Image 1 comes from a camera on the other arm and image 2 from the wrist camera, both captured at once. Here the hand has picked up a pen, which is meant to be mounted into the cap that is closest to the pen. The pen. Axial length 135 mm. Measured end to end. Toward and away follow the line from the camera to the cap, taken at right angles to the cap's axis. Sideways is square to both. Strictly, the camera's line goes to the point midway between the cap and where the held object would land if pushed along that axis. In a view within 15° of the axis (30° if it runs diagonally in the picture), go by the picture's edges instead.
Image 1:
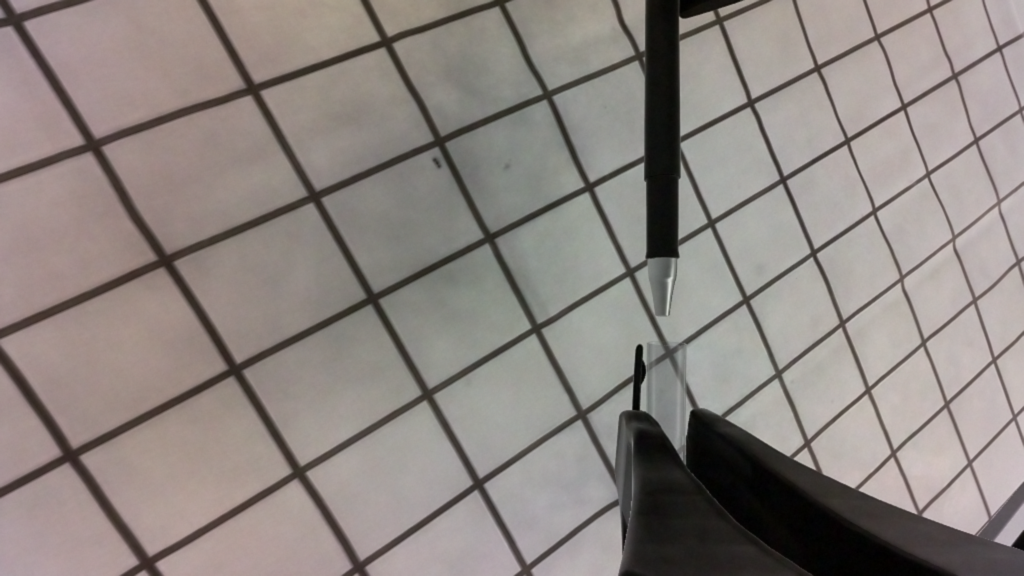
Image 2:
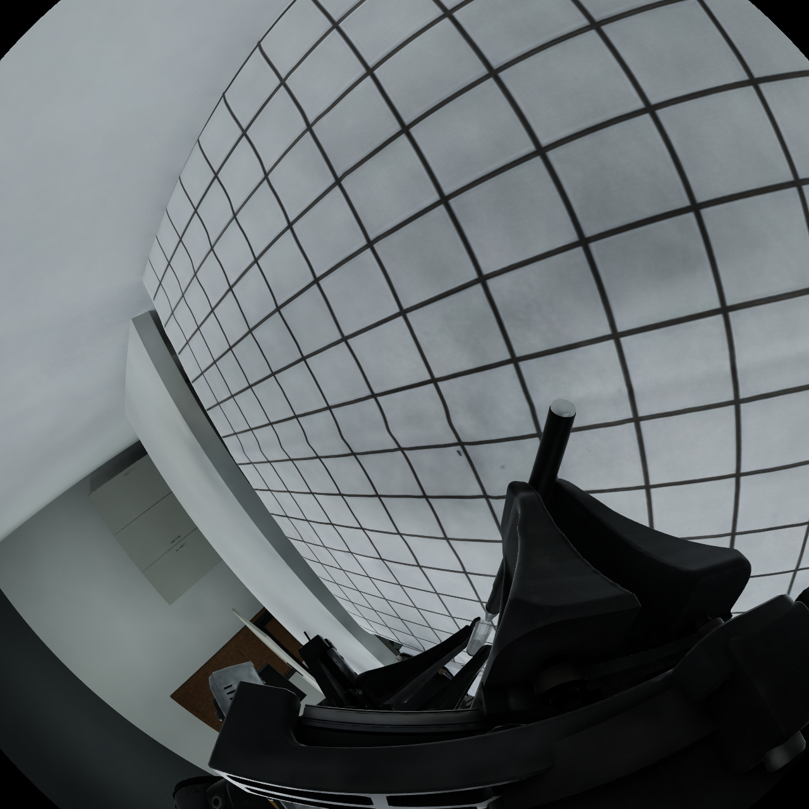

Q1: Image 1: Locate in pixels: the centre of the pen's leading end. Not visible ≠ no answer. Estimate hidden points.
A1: (662, 316)
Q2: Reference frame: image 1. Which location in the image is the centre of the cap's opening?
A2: (666, 343)
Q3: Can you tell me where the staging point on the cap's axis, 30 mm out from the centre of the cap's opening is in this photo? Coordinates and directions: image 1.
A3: (667, 227)
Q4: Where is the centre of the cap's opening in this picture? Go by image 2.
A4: (483, 627)
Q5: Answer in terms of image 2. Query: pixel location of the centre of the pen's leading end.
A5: (488, 619)
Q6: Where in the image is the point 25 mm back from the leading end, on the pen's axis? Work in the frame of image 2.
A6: (497, 598)
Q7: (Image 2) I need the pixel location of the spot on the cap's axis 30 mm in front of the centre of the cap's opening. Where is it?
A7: (492, 604)
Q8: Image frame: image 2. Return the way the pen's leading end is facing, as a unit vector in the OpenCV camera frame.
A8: [0.00, 0.85, 0.53]
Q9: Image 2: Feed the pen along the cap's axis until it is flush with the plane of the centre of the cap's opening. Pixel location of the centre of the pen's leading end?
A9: (486, 623)
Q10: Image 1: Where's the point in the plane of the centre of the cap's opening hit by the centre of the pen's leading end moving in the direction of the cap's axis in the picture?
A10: (662, 342)
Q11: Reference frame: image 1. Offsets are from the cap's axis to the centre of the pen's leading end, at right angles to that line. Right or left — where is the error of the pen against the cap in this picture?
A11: Left
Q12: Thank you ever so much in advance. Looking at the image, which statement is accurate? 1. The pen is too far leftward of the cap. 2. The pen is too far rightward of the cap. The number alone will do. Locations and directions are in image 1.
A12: 1
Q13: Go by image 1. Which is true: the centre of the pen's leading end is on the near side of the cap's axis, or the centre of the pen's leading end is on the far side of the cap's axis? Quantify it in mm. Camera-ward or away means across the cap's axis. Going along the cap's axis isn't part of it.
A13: far side, 2.5 mm
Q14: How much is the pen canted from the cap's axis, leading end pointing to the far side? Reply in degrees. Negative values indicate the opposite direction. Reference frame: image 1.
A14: -2
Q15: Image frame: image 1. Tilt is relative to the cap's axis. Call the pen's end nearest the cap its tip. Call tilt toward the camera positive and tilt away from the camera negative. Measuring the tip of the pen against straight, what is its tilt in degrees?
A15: +2°
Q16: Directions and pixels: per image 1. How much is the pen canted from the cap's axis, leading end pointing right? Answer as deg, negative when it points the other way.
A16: 1
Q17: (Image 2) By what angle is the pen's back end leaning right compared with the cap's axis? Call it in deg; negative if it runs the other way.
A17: 1
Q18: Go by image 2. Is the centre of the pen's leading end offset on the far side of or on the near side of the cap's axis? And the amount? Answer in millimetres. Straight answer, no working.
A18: far side, 2.5 mm
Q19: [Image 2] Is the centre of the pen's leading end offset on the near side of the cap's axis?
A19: no
